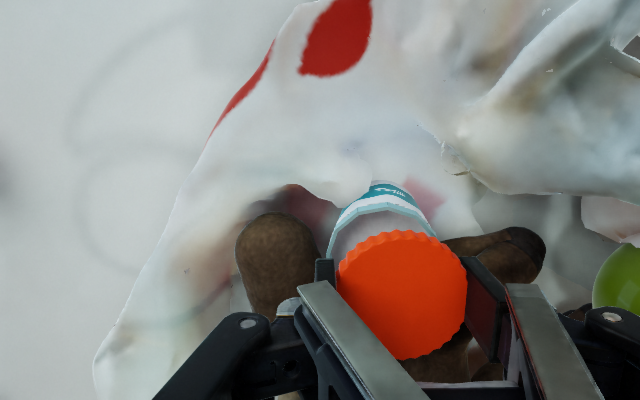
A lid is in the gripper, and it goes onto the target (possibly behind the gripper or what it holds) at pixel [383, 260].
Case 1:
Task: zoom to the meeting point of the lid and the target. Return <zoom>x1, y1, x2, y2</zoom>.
<zoom>250, 140, 510, 400</zoom>
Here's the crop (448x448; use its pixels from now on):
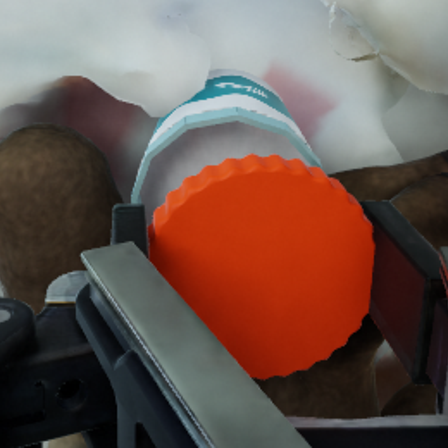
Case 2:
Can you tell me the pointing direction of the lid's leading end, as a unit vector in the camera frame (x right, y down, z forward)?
[-0.01, -0.28, 0.96]
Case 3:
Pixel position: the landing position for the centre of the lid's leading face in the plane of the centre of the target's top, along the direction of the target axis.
[252, 240]
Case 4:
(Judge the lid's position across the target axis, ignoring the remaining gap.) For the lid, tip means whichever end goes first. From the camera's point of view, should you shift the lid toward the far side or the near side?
The near side
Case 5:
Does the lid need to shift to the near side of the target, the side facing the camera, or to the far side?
near
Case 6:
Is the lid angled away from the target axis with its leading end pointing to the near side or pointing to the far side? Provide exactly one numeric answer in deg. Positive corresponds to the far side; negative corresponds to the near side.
1.5
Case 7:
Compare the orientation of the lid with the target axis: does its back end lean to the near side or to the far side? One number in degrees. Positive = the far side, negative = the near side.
-1.5
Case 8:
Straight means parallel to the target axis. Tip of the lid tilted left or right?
Left
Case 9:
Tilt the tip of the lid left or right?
Right
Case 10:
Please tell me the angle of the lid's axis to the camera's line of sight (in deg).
30.3
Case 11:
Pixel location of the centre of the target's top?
[229, 207]
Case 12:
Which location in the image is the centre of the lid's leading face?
[254, 261]
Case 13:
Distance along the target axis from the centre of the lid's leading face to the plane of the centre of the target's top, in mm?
9.1 mm
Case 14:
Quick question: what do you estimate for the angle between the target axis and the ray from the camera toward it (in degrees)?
26.8
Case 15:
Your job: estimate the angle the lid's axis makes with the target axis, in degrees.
7.2
